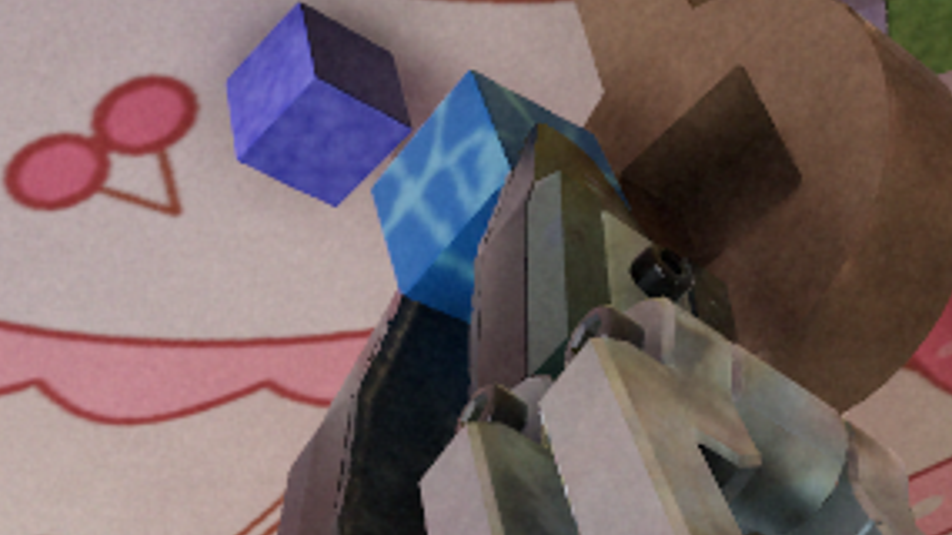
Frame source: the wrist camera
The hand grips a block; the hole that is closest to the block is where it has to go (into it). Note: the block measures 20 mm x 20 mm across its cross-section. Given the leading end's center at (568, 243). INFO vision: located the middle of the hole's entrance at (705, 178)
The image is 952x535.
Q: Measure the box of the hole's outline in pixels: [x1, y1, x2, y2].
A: [617, 61, 804, 300]
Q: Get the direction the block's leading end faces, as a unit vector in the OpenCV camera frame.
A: [0.73, 0.39, 0.56]
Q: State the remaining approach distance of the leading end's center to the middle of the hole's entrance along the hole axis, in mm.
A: 8.2 mm
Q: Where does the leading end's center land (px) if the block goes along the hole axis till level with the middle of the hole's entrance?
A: (615, 267)
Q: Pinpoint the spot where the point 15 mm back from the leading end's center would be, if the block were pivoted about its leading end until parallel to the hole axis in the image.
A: (475, 194)
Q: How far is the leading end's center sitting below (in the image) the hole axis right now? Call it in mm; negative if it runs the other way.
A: +14.6
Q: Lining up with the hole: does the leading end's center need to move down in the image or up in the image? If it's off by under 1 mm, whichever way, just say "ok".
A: up
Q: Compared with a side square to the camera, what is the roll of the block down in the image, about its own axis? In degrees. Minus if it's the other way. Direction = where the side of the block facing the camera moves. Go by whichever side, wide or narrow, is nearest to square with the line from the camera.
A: +27
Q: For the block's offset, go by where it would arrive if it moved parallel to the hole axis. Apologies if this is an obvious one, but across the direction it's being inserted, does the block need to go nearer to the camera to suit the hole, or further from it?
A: nearer
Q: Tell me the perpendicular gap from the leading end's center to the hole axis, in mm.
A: 15.8
